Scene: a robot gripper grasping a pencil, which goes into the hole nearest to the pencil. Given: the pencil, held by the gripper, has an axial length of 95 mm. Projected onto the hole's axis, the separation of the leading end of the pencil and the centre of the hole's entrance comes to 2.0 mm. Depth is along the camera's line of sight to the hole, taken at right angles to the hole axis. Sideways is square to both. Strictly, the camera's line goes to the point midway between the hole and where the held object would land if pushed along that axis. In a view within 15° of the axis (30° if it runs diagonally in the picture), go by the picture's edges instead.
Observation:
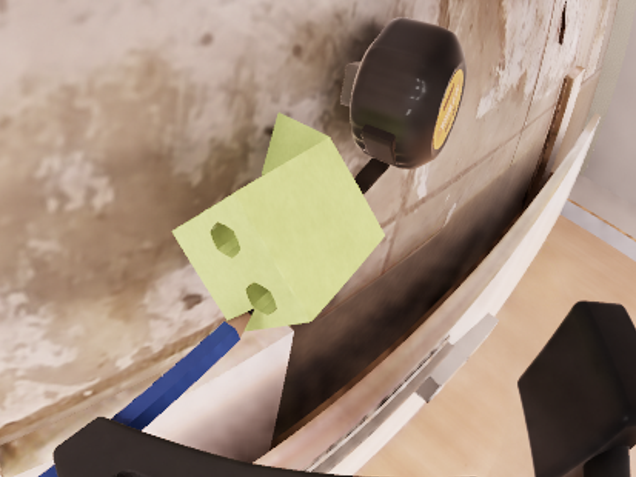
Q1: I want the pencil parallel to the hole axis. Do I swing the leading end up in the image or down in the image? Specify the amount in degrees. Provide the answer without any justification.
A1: down, 2 degrees
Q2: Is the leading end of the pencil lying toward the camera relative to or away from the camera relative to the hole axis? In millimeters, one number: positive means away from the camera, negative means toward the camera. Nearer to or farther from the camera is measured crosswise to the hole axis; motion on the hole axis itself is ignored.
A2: 2.7
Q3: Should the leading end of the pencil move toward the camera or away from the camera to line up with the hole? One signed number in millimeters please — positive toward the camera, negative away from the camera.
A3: 2.7
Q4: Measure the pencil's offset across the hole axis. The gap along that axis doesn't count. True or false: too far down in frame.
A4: True
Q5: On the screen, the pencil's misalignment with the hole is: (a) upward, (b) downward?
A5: (b) downward
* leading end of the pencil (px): [254, 308]
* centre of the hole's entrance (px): [261, 299]
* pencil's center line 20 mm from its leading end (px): [207, 353]
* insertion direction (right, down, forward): [0.62, -0.39, 0.68]
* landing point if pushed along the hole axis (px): [258, 304]
